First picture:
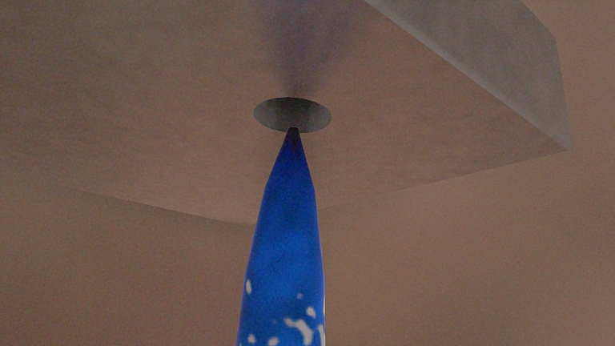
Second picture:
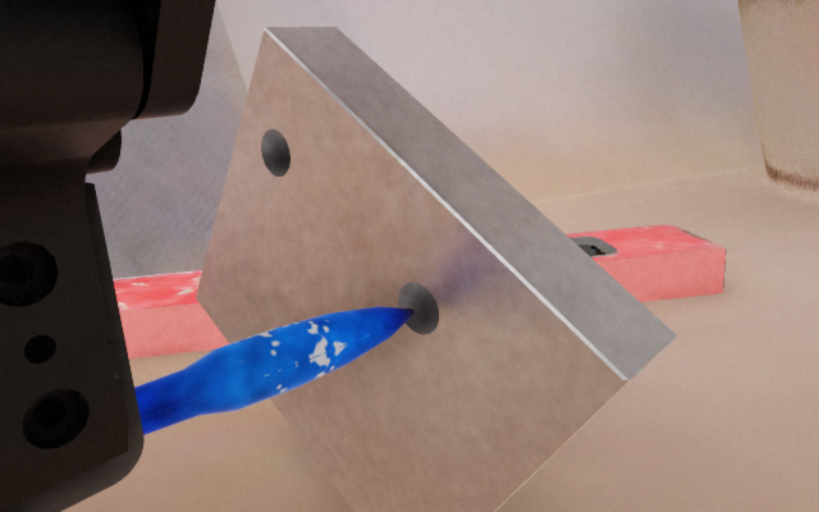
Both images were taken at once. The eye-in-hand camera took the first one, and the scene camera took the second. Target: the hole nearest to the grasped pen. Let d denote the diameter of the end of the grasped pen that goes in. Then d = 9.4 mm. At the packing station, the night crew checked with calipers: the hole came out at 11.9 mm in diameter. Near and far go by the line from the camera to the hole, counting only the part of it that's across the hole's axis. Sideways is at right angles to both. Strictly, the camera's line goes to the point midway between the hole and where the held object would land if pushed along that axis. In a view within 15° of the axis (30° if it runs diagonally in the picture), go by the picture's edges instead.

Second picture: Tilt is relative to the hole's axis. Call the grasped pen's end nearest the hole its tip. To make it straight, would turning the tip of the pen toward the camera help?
Yes

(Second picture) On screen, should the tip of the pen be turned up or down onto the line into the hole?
up
